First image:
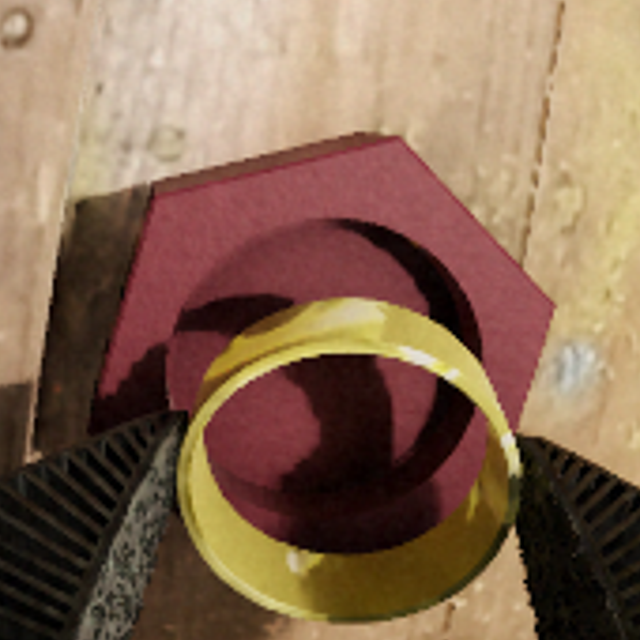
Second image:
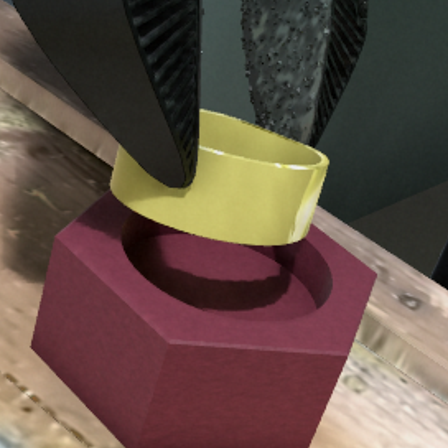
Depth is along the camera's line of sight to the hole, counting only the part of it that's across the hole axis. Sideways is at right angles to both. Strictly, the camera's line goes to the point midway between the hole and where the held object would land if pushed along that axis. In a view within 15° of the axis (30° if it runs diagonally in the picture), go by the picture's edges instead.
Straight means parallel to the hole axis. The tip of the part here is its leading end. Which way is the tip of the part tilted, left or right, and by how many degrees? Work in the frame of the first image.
Right, 12 degrees
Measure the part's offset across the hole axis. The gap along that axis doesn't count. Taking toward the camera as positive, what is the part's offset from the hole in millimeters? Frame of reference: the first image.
-8.0 mm
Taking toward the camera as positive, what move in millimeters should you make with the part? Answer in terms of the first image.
8.0 mm
